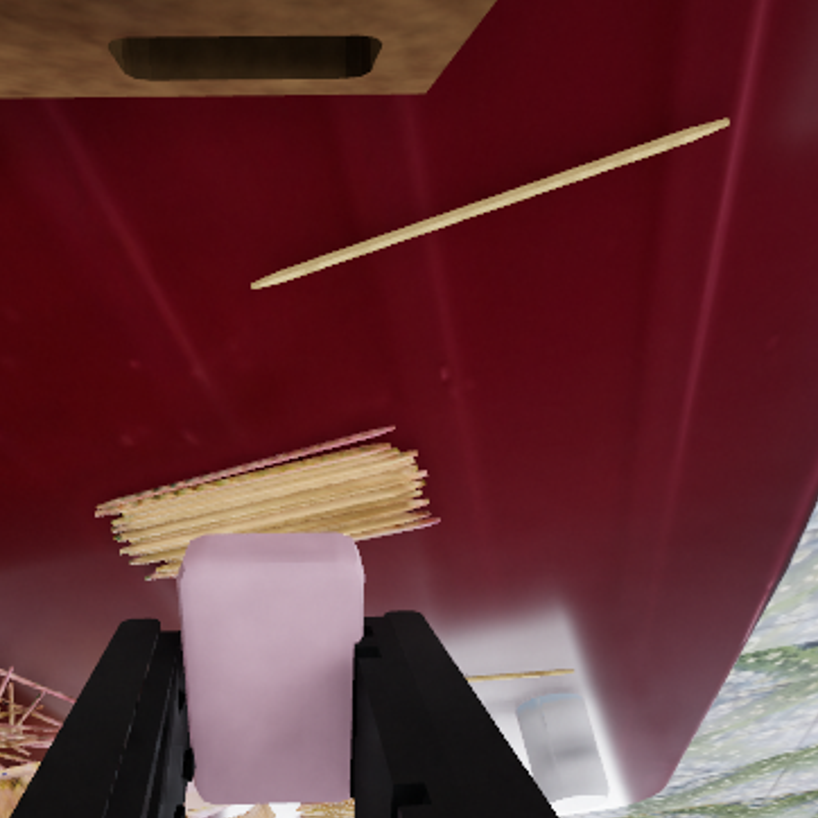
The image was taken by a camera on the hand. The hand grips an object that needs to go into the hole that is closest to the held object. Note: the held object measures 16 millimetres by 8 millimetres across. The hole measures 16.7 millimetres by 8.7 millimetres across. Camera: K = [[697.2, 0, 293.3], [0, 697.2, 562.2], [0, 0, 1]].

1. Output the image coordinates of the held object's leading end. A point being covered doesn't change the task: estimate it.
(270, 542)
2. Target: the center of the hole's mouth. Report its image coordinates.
(246, 59)
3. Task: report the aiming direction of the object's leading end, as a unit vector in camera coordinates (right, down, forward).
[-0.01, -0.93, -0.38]
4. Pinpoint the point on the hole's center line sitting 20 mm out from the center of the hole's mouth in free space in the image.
(257, 380)
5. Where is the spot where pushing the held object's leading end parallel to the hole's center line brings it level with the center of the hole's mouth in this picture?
(256, 79)
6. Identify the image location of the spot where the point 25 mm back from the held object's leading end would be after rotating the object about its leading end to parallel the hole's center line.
(277, 778)
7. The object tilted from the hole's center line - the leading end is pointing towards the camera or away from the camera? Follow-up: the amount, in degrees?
Towards, 1.3 degrees
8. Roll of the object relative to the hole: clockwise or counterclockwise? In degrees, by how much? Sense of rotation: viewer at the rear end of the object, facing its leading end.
Counterclockwise, 1.4 degrees
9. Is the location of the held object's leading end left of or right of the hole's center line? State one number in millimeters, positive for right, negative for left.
1
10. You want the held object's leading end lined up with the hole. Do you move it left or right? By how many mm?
Left, 1 mm
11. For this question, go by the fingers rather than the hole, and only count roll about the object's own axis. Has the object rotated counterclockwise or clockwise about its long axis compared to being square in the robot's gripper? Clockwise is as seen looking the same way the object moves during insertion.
Counterclockwise
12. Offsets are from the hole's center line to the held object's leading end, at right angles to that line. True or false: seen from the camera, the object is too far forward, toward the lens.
False
